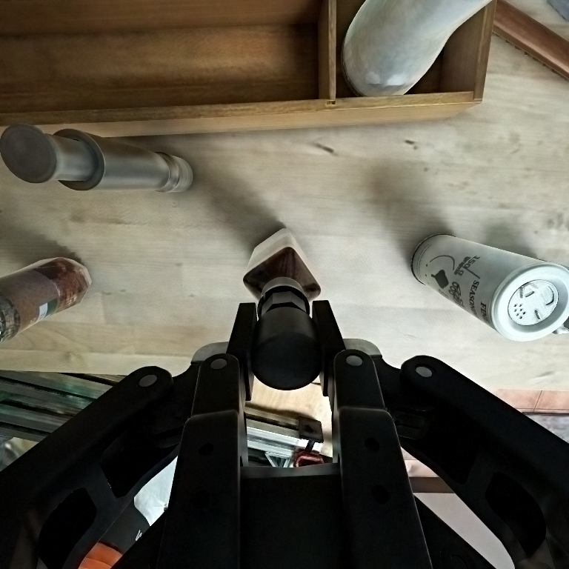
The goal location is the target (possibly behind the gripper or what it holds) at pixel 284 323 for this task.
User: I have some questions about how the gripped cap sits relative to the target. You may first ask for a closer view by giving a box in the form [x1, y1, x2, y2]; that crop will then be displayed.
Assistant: [240, 260, 350, 370]
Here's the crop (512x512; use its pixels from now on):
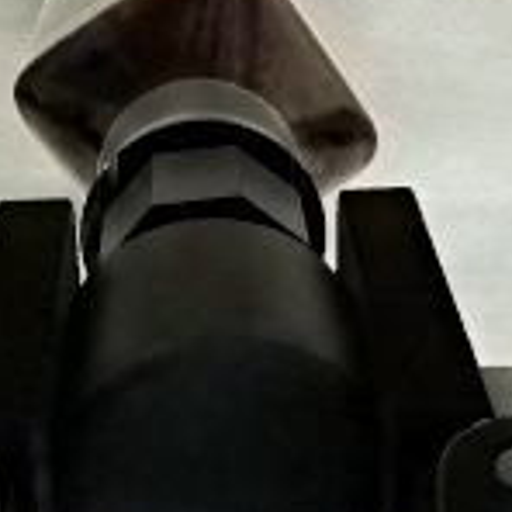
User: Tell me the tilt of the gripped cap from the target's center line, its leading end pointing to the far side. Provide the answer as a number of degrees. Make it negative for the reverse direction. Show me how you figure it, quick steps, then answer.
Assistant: If it were straight, the gripped cap would be seen about 28° from end-on
It's seen about 36° from end-on
Its tail end leans 36 - 28 = 8° to the far side, so its leading end points to the near side
=> -8
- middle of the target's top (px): (208, 298)
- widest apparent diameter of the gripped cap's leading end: 296 px
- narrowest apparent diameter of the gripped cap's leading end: 245 px
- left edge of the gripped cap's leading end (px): (63, 353)
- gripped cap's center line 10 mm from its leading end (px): (215, 418)
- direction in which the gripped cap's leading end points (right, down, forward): [-0.02, -0.44, 0.90]
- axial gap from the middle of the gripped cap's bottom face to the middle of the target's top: 10.1 mm
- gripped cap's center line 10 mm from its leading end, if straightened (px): (215, 405)
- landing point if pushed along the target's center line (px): (210, 296)
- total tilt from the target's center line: 7°
